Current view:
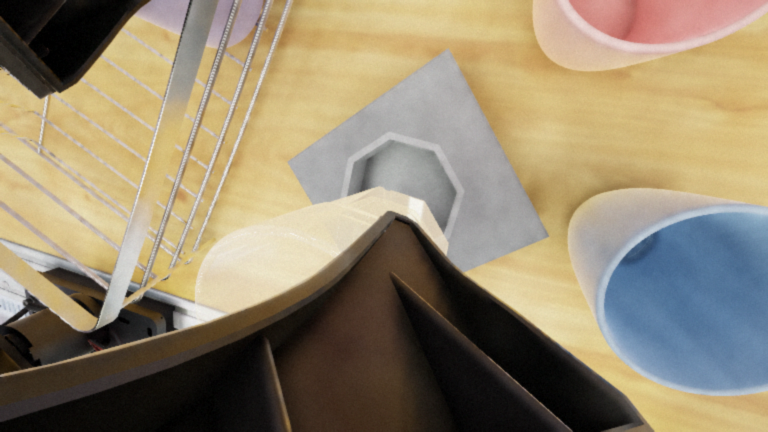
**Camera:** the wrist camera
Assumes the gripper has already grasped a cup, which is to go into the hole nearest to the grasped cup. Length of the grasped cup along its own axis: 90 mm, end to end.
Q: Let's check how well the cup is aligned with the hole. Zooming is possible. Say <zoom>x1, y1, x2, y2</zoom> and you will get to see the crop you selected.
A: <zoom>270, 110, 530, 370</zoom>
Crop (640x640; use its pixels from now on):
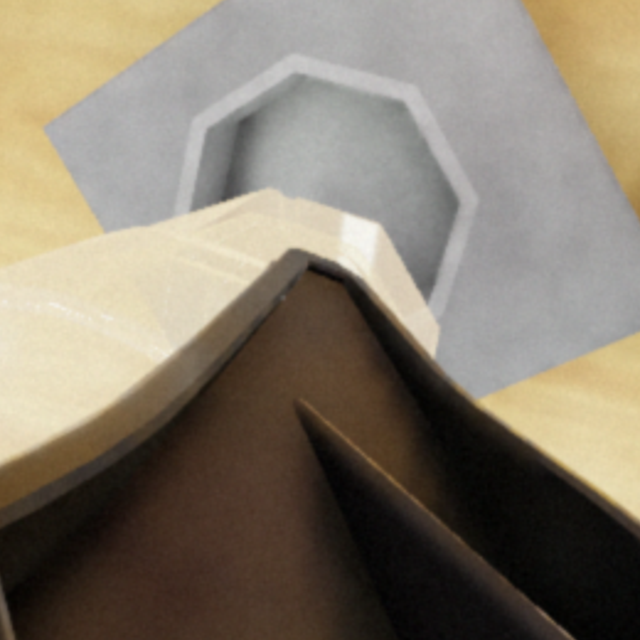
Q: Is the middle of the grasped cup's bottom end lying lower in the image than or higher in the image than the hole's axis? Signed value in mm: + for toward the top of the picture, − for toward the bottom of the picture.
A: -20
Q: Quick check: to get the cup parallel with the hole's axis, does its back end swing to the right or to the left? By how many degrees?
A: right, 5°
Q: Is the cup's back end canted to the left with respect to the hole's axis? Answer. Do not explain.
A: yes
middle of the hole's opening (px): (315, 216)
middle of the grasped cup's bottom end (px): (294, 330)
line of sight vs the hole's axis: 18°
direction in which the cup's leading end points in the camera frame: [0.35, -0.30, 0.89]
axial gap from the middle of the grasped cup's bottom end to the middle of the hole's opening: 34 mm
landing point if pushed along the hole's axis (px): (327, 289)
